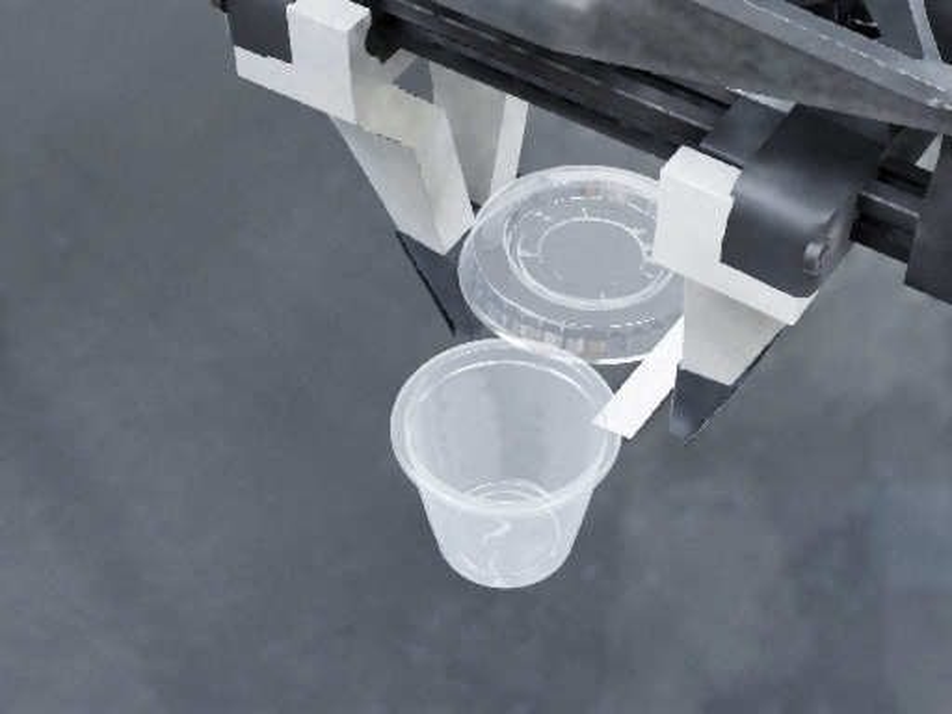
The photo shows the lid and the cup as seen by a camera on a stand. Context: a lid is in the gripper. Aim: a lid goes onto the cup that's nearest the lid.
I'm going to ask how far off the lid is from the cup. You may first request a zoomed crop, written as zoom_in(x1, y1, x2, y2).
zoom_in(330, 0, 900, 570)
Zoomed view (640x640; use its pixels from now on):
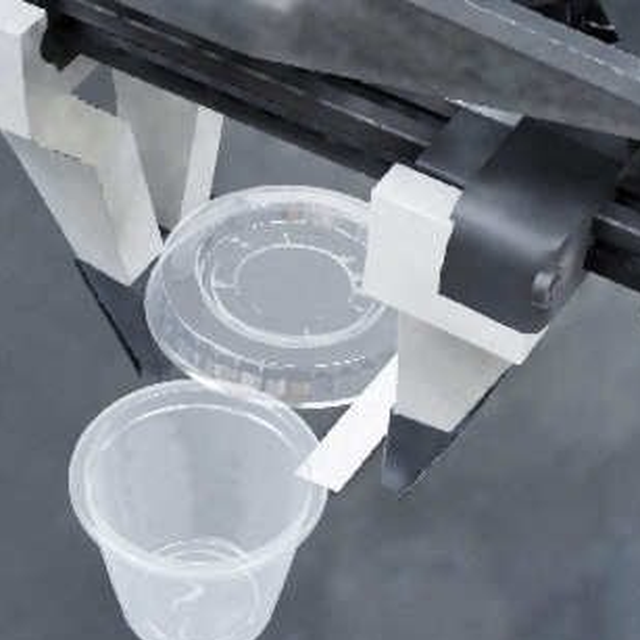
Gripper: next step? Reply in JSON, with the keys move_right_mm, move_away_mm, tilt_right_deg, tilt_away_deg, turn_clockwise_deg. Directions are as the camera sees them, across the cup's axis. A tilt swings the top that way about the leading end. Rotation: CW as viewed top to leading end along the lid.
{"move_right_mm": -14.6, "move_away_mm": -8.4, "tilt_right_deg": -2, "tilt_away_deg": -3, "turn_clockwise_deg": 0}
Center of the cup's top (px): (198, 471)
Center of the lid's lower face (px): (292, 305)
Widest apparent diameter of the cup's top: 260 px
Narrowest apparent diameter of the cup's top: 197 px
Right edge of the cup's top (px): (330, 475)
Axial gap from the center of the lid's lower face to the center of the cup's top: 31.9 mm
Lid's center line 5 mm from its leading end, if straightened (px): (293, 283)
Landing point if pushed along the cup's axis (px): (285, 436)
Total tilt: 4 deg
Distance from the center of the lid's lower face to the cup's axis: 16.8 mm
